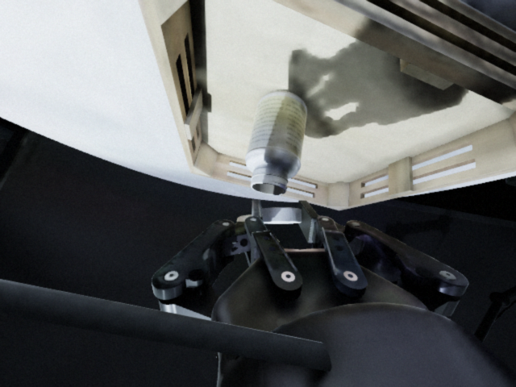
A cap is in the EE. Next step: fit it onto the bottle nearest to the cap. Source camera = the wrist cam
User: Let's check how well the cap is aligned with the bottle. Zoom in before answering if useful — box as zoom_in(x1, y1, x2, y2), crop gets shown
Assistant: zoom_in(210, 150, 330, 270)
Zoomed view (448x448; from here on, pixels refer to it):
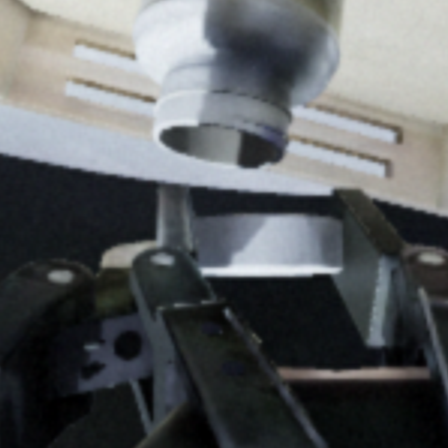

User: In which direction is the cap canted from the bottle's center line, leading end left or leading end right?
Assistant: Left

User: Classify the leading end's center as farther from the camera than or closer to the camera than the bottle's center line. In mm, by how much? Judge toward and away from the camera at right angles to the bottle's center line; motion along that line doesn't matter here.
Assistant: Unclear from this view: probably between 10.0 mm closer and 1.0 mm farther. A closer look or another angle would help.

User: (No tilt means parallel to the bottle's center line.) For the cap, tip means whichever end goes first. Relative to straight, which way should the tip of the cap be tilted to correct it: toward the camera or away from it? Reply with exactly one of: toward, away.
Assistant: away
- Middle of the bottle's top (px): (217, 147)
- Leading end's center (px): (259, 224)
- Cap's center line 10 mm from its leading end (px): (260, 265)
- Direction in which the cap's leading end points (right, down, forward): [0.00, -0.98, 0.20]
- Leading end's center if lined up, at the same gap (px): (205, 219)
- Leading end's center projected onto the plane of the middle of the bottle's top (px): (270, 149)
